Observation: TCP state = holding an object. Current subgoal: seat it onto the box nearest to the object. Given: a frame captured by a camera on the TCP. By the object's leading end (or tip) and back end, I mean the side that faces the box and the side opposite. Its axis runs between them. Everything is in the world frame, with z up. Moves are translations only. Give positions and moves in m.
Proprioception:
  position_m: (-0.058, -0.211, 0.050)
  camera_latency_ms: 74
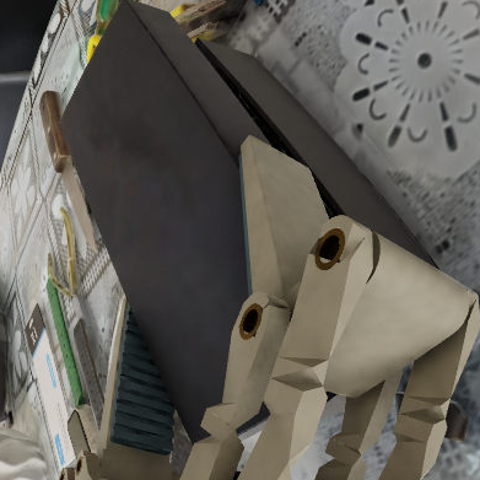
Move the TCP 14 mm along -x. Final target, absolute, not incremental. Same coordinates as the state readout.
(-0.072, -0.211, 0.050)
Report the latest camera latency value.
74 ms
